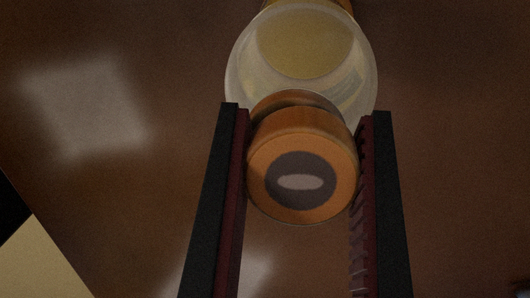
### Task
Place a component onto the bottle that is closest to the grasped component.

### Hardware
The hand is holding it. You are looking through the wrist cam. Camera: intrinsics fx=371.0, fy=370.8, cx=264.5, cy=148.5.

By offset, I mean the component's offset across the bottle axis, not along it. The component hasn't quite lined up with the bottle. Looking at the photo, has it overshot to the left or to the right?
It has overshot to the right.

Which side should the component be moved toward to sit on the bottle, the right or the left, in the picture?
left

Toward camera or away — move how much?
3.2 mm away from the camera.

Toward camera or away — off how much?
3.2 mm toward the camera.

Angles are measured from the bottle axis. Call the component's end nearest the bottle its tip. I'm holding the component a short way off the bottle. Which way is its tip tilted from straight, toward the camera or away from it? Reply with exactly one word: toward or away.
away

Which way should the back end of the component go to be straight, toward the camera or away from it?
Away from the camera, by 2°.
